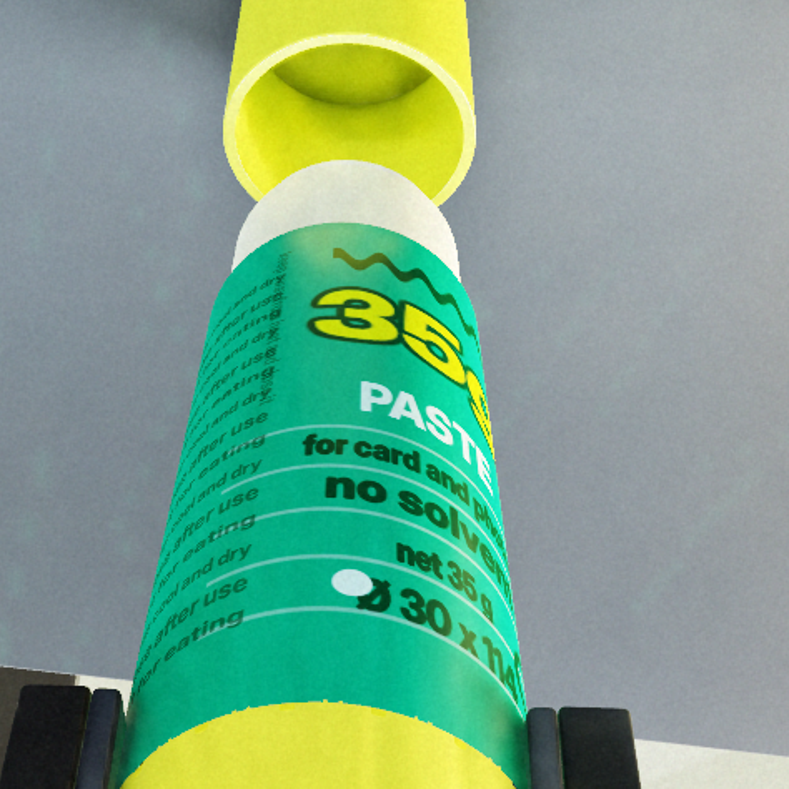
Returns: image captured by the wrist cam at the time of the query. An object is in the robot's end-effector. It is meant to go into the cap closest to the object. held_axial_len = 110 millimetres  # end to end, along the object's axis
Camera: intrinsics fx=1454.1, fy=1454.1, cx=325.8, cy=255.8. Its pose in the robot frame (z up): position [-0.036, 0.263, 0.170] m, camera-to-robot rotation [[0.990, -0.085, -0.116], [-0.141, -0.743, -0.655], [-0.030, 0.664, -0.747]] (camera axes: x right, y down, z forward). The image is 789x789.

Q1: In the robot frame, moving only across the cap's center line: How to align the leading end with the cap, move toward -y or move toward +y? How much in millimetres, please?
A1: +y, 13 mm
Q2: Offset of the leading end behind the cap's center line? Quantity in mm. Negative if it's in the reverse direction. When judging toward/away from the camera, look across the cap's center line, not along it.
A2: 13
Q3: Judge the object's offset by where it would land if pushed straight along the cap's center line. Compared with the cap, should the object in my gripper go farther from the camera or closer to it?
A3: It should go closer to the camera.
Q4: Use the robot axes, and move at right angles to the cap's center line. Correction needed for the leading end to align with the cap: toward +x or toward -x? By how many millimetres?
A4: +x, 2 mm
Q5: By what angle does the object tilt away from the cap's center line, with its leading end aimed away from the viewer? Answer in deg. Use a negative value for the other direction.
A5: 15
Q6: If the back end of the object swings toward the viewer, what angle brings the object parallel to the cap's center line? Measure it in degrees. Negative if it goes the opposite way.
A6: -15
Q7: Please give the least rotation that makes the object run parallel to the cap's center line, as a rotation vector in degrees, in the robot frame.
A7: [15, -2, 0]
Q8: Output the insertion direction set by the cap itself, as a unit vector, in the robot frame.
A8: [0.00, 0.00, -1.00]
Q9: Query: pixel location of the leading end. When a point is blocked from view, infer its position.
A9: [346, 249]
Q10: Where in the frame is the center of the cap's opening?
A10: [349, 139]
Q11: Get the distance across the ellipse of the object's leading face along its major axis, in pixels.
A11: 200 px
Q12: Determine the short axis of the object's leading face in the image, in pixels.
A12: 178 px
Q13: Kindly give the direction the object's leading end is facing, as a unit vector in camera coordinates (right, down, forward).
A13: [0.03, -0.44, 0.90]
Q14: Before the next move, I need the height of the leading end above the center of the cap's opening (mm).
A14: 6 mm
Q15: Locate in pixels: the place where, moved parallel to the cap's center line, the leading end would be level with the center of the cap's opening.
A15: [347, 220]
